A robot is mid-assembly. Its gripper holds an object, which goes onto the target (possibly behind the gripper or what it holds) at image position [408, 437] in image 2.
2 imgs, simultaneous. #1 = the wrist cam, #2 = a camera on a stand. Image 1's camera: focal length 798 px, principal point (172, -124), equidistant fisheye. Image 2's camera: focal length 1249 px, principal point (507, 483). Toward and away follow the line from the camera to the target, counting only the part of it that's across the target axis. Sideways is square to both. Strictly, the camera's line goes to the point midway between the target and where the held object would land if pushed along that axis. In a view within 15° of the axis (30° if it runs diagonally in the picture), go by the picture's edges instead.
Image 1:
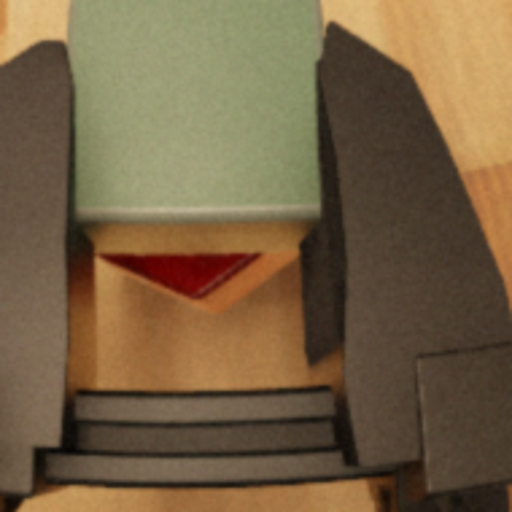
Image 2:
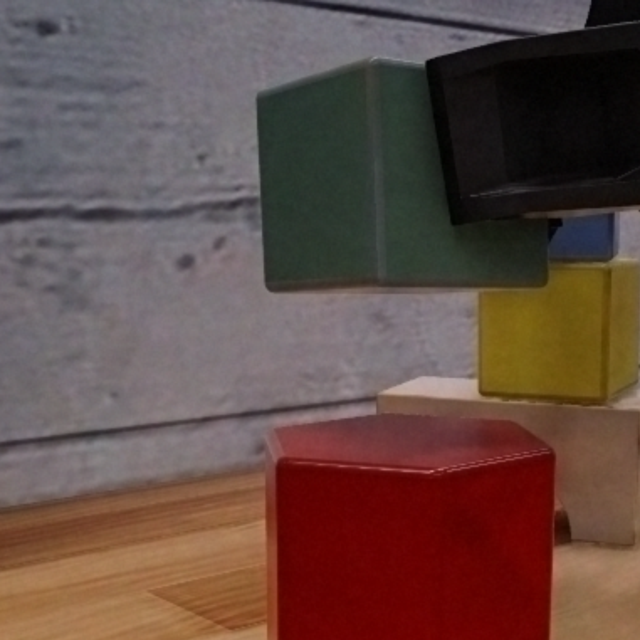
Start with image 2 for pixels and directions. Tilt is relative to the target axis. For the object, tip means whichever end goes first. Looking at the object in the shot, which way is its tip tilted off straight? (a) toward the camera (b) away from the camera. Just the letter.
a
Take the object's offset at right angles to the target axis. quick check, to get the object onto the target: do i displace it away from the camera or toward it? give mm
toward the camera, 5.5 mm
